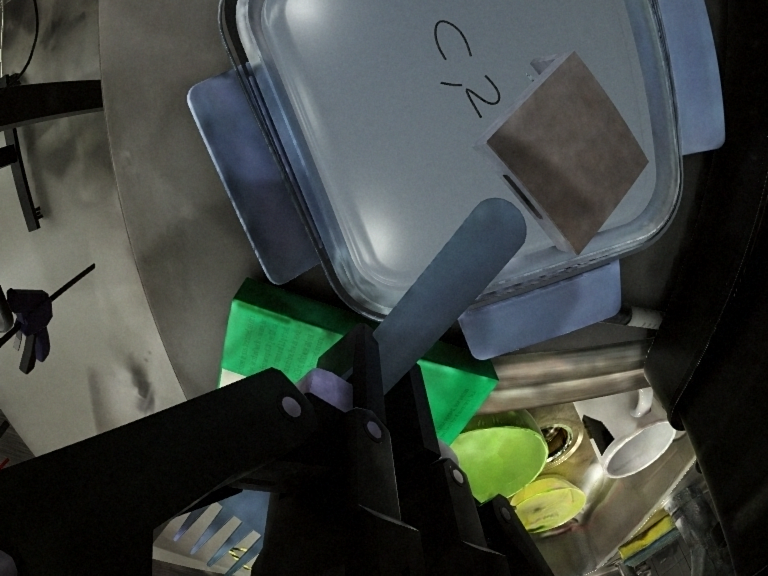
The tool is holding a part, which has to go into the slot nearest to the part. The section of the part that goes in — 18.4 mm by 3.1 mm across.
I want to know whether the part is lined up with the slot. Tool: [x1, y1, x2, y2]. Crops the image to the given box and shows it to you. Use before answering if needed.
[360, 90, 650, 380]
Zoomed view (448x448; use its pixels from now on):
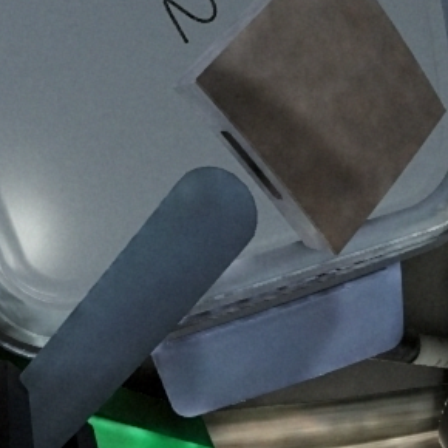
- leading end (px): (239, 180)
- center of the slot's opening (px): (253, 166)
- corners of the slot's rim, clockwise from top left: (218, 130), (227, 130), (285, 200), (275, 198)
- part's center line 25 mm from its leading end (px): (161, 275)
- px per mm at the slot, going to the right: 5.0
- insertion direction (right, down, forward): [0.68, -0.73, -0.09]
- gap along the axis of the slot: 4.2 mm
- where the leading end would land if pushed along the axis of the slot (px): (252, 165)

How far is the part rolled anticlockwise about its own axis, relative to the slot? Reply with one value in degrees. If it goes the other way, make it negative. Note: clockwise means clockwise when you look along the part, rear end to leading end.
15.1

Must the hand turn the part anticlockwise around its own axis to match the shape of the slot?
no

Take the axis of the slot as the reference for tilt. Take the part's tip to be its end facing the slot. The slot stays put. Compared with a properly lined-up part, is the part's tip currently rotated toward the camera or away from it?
The tip is rotated 4.3° away from the camera.

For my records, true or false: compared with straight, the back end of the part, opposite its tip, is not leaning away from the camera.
True

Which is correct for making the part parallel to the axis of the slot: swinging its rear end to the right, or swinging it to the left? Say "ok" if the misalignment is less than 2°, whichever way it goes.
left

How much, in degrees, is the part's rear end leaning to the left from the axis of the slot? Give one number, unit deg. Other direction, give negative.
-2.5
